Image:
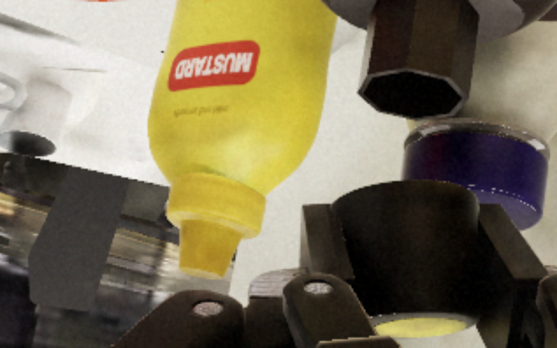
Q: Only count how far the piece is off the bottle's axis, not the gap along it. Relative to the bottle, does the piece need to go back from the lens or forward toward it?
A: Back from the lens, 8 mm.
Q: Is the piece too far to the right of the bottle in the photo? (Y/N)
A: Y
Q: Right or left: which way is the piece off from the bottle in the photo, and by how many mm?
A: Right, 1 mm
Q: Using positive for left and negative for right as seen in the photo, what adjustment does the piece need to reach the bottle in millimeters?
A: +1 mm
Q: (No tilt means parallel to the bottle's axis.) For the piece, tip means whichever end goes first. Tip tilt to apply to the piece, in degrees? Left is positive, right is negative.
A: -11°
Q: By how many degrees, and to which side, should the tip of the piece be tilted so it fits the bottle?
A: 11° to the right
